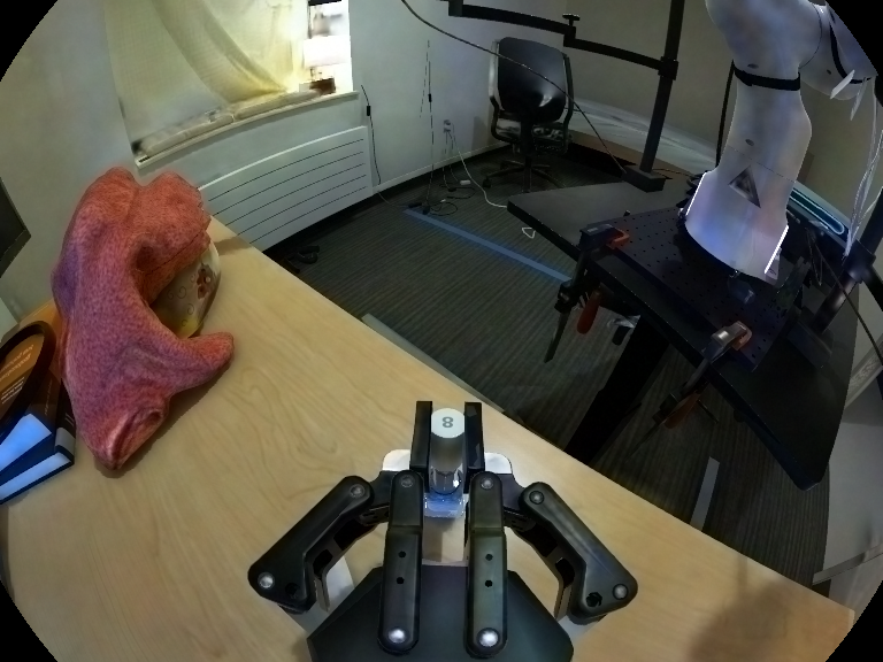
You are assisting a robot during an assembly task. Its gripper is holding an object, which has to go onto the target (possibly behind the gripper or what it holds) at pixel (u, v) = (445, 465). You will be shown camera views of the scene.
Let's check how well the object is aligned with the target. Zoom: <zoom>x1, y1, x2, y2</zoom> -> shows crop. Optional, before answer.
<zoom>380, 390, 500, 510</zoom>
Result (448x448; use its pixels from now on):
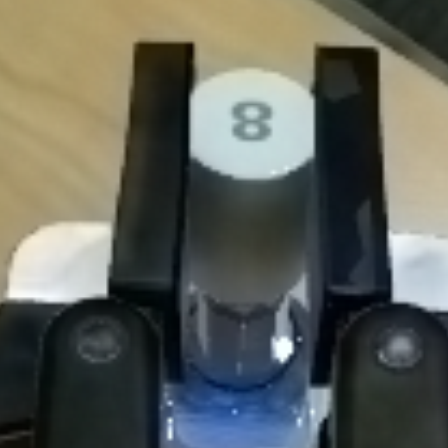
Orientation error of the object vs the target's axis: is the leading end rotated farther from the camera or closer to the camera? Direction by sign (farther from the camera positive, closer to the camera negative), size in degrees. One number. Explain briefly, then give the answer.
If it were straight, the object would be seen about 24° from end-on
It's seen about 33° from end-on
Its back end leans 33 - 24 = 9° farther from the camera, so its leading end points closer to the camera
Final answer: -9
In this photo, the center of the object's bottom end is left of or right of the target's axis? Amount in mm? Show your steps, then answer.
Leading end at [243, 249], target at [244, 280]
Gap along the axis ≈ 17.4 mm
Pushed straight on, it lands at [240, 297]
Its miss has a component of 2.4 px left
Scale that way ≈ 7.0 px/mm
Offset = 2.4 / 7.0 = 0.3 mm
Final answer: 0.3 mm left
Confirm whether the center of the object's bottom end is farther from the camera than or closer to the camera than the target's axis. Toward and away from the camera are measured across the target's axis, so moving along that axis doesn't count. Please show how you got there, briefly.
Leading end at [243, 249], target at [244, 280]
Gap along the axis ≈ 17.4 mm
Pushed straight on, it lands at [240, 297]
Its miss has a component of 16.8 px closer to the camera
Scale that way ≈ 6.26 px/mm
Offset = 16.8 / 6.26 = 2.7 mm
Final answer: closer
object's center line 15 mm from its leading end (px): [248, 183]
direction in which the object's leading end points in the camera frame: [-0.03, 0.81, 0.59]
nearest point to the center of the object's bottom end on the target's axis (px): [247, 231]
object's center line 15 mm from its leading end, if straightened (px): [246, 200]
